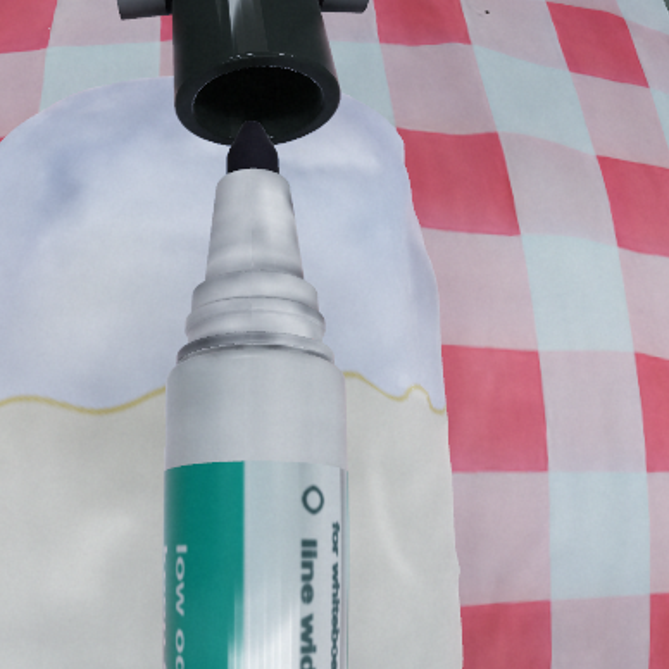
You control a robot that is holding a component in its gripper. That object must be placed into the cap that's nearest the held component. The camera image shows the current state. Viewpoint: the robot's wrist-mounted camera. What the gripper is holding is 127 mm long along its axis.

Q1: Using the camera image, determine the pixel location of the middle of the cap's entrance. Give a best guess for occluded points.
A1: [258, 106]
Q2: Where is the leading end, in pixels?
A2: [251, 124]
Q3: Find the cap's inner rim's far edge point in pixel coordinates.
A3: [262, 139]
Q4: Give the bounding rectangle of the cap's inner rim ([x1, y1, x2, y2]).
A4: [193, 67, 323, 139]
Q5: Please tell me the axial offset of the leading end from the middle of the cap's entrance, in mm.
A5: 1.0
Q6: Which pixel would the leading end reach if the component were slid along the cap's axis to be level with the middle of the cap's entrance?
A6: [250, 116]
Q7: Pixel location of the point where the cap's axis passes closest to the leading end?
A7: [259, 113]
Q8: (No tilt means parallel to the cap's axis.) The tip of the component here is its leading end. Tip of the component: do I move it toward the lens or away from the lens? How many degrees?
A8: Toward the lens, 2°
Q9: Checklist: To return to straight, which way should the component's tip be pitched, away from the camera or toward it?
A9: The tip should be pitched 2° toward the camera.
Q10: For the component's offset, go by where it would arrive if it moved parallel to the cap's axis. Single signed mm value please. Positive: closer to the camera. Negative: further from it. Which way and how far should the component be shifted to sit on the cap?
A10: 1.8
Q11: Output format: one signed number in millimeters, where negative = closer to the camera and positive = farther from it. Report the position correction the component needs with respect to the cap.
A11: -1.8
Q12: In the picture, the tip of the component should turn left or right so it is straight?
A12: left
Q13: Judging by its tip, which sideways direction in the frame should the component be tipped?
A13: Left
